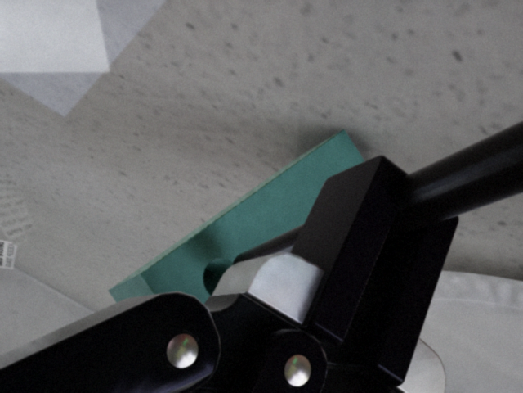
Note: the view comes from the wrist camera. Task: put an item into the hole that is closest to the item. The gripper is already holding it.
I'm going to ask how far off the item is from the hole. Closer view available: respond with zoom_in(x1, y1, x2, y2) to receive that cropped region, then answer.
zoom_in(180, 250, 280, 350)
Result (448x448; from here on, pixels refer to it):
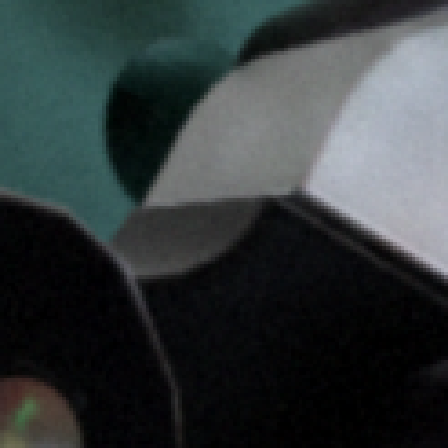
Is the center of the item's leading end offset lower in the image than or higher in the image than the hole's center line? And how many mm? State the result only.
0 mm
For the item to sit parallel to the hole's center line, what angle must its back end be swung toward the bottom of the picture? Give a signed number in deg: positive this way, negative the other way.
+1.2
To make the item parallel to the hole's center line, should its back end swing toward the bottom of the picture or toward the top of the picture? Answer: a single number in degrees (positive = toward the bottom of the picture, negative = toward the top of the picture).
+1.2
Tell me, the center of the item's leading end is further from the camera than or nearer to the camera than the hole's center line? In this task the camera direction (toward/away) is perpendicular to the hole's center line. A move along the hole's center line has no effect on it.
Further
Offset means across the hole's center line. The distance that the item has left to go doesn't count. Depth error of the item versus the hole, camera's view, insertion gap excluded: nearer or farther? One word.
farther
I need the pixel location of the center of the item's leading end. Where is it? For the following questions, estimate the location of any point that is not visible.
[291, 94]
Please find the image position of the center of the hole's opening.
[190, 131]
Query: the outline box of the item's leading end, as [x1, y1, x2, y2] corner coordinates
[223, 19, 357, 171]
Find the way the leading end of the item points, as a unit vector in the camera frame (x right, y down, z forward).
[-0.49, 0.30, 0.82]
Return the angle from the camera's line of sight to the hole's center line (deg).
28.3°
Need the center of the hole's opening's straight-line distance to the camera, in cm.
17.2 cm
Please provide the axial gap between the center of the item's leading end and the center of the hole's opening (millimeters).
11 mm
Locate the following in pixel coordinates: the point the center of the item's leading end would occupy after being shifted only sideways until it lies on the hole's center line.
[263, 105]
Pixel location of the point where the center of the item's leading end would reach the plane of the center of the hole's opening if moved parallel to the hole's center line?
[217, 121]
